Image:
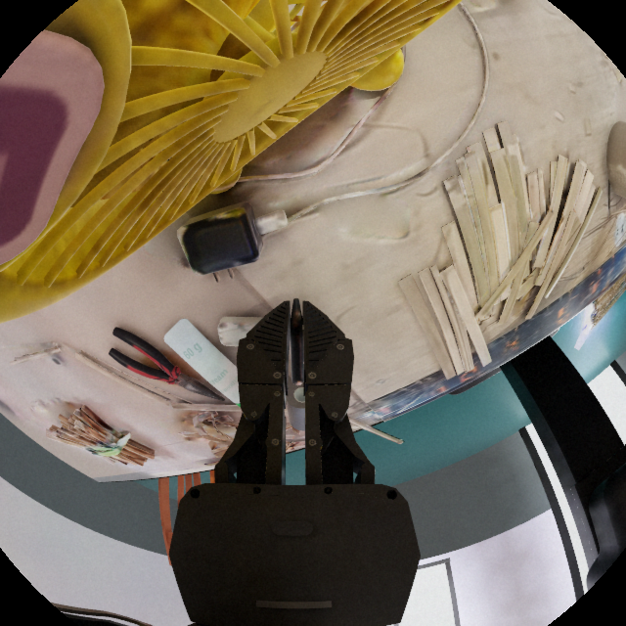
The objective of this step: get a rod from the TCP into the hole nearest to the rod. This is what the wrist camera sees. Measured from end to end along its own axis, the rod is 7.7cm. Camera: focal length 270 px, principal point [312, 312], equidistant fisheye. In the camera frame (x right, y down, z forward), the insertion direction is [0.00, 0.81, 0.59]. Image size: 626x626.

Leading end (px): [297, 382]
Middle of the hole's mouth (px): [302, 394]
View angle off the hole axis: 36°
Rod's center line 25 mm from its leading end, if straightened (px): [296, 362]
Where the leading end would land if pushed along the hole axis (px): [299, 402]
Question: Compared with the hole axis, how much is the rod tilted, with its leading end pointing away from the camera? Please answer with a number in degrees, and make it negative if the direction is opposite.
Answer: -11
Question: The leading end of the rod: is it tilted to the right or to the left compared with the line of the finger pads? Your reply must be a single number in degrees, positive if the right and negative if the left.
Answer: 0
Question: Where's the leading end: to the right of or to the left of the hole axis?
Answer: Left
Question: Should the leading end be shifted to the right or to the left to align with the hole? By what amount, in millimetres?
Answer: Right, 3.5 mm
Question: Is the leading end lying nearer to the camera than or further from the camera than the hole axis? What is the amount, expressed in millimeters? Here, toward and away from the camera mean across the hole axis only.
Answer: Nearer, 8.4 mm
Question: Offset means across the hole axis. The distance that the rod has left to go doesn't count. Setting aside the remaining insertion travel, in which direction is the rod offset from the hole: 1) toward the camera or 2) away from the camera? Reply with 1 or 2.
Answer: 1
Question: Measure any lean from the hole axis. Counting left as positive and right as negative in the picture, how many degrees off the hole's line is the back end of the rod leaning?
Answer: -2°
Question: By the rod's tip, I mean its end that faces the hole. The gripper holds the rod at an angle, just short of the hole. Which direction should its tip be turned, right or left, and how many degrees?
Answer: Right, 2 degrees
